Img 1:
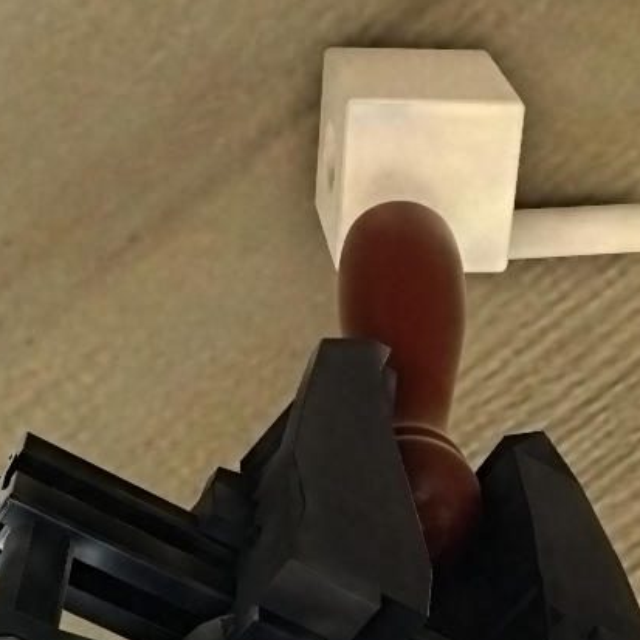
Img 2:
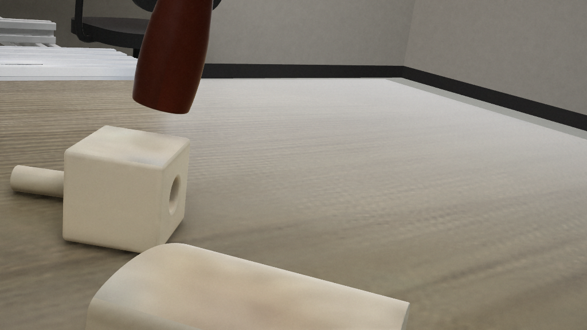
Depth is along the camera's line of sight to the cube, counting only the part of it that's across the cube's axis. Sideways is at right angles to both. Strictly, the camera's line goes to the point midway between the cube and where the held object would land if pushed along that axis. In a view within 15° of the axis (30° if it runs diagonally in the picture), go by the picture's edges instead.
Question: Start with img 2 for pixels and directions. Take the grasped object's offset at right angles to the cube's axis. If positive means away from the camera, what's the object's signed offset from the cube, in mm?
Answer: +2 mm
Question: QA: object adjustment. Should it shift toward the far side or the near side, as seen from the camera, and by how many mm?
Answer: Near side, 2 mm
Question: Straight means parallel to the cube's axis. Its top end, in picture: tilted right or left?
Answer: right
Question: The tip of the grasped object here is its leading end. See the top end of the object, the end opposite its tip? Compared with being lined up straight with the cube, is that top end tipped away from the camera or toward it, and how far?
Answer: Away from the camera, 2 degrees.
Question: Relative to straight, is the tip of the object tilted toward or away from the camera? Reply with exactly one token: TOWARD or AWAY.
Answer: TOWARD
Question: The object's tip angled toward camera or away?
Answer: toward
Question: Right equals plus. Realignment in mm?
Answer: -8 mm
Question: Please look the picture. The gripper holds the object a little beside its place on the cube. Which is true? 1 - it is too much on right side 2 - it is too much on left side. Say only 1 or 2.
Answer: 1
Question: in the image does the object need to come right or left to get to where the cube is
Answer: left
